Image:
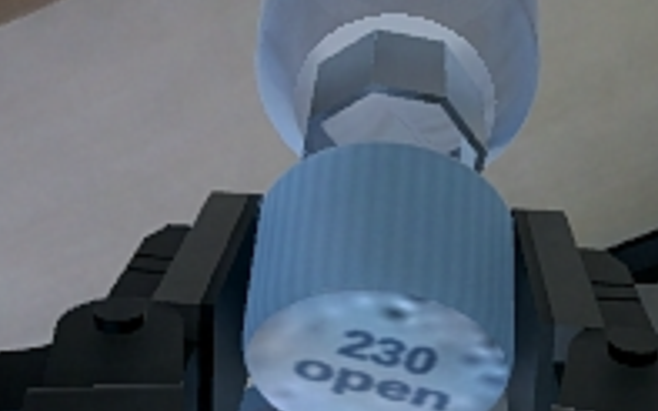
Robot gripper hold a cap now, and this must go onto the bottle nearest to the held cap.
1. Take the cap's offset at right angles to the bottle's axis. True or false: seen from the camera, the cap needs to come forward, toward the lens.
False
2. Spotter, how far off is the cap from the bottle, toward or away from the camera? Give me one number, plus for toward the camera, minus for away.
+2.0 mm
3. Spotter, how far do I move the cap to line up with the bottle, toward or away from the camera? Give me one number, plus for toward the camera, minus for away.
-2.0 mm
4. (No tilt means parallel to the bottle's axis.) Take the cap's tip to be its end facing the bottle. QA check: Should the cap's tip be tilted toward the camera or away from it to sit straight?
The tip should be tilted 15° away from the camera.
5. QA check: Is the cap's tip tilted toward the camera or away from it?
The tip is tilted 15° toward the camera.
